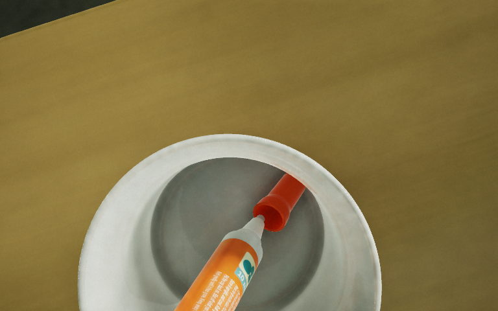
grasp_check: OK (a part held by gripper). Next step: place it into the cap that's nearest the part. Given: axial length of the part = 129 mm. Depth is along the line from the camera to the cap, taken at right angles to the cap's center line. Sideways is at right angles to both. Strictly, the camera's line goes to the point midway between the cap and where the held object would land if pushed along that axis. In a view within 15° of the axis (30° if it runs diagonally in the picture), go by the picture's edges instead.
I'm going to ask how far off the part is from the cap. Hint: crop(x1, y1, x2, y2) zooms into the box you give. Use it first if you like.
crop(210, 180, 310, 280)
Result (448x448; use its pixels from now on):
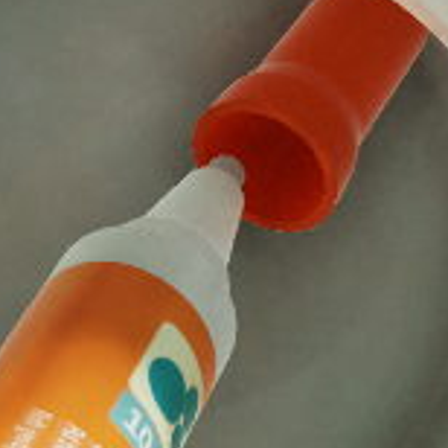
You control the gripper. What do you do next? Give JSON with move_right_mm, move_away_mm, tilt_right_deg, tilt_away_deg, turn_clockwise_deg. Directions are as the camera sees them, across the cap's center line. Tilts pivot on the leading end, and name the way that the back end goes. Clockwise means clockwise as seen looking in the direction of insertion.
{"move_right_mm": 2.6, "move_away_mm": -1.7, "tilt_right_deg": -3, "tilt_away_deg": 12, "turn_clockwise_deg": 0}
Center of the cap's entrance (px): (263, 167)
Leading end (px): (229, 168)
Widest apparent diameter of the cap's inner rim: 135 px
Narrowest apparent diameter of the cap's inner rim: 92 px
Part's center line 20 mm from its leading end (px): (162, 280)
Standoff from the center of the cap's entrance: 1.3 mm
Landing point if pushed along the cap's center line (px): (235, 160)
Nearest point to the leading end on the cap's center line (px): (257, 175)
